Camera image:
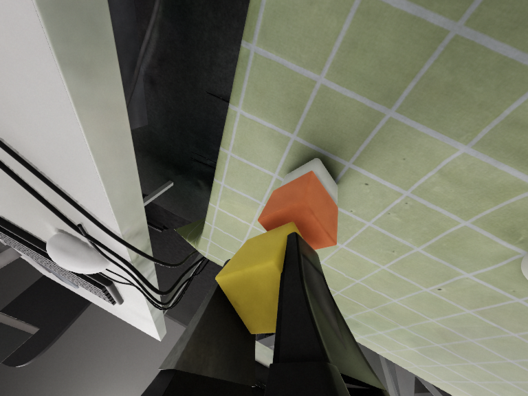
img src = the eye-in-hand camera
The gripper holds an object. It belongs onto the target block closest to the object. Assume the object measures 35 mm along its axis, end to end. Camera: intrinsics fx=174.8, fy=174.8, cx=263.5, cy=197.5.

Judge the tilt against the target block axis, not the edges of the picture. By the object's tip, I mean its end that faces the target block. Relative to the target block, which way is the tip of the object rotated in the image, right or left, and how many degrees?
Right, 4 degrees
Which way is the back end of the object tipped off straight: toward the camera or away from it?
The back end is tipped toward the camera.
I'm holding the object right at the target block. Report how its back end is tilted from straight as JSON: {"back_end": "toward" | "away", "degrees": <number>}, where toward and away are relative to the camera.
{"back_end": "toward", "degrees": 16}
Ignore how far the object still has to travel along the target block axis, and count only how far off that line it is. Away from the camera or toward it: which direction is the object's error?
Away from the camera.
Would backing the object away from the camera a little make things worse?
Yes
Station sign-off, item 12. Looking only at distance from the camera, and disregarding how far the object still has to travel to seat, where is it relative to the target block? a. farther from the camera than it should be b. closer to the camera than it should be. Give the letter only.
a
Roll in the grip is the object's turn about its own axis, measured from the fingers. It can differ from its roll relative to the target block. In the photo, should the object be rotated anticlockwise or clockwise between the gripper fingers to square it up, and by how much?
It should be rotated 3° anticlockwise between the fingers.
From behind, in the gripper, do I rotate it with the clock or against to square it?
against
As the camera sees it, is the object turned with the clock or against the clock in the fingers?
with
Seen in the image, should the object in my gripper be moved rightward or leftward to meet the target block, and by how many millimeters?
Rightward, 3 mm
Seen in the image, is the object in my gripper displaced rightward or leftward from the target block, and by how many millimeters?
Leftward, 3 mm
